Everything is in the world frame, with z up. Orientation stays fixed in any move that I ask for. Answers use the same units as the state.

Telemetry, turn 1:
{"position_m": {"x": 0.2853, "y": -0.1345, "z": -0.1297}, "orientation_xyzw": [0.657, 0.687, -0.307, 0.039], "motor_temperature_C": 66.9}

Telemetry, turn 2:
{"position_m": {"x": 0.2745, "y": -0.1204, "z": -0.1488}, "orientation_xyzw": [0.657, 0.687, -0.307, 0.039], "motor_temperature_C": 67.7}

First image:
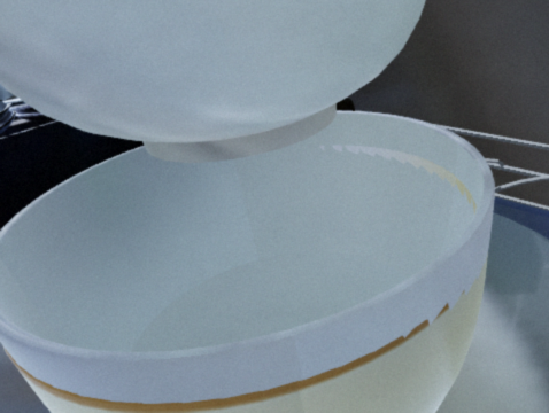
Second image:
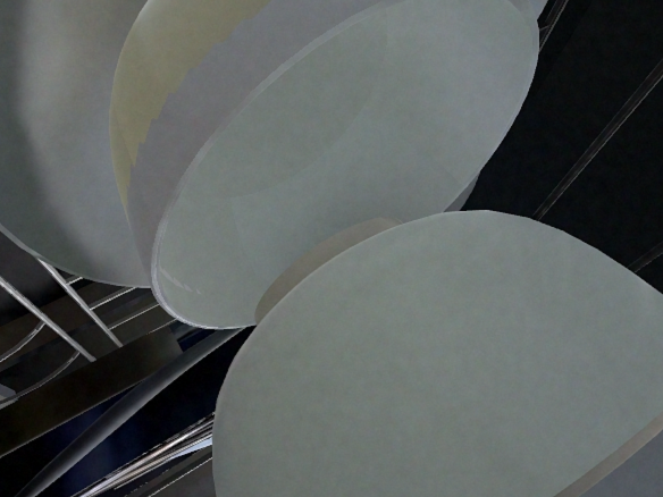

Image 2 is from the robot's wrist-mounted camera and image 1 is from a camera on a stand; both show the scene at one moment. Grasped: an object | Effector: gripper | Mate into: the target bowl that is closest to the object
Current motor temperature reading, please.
67.7 C

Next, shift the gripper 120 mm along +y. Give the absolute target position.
{"x": 0.2745, "y": -0.0004, "z": -0.1488}

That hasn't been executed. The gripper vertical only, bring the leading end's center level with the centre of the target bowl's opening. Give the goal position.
{"x": 0.2745, "y": -0.1204, "z": -0.1592}

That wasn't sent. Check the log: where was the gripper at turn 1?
{"x": 0.2853, "y": -0.1345, "z": -0.1297}

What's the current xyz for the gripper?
{"x": 0.2745, "y": -0.1204, "z": -0.1488}
